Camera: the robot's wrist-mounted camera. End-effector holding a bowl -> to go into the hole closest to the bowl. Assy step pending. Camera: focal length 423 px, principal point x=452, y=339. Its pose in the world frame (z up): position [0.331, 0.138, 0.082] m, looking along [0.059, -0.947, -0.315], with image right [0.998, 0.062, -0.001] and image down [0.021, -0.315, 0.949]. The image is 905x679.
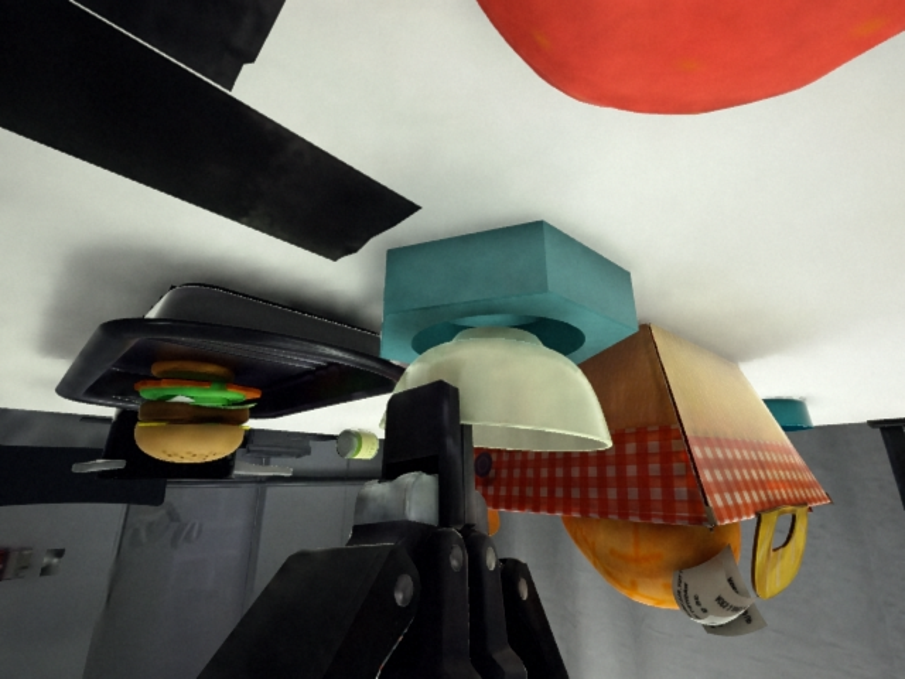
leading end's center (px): x=497, y=340
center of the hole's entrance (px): x=496, y=346
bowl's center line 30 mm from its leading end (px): x=493, y=417
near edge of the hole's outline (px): x=495, y=314
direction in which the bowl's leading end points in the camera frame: [0.09, -0.95, 0.31]
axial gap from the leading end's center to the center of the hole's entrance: 4 mm
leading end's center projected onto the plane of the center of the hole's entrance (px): x=497, y=329
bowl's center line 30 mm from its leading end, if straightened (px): x=500, y=418

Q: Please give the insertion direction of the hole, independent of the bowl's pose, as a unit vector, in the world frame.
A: [0.00, 0.00, -1.00]

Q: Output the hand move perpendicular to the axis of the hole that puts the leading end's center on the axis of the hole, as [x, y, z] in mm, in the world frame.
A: [3.2, -21.1, 0.0]

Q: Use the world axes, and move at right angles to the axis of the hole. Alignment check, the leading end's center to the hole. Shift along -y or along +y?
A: -y

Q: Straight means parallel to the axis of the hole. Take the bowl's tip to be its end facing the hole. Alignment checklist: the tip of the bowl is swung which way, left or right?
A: right

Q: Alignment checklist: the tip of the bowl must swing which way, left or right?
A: left

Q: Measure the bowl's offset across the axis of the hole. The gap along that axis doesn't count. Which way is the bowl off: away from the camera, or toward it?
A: toward

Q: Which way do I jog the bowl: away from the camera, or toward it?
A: away
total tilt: 5 deg
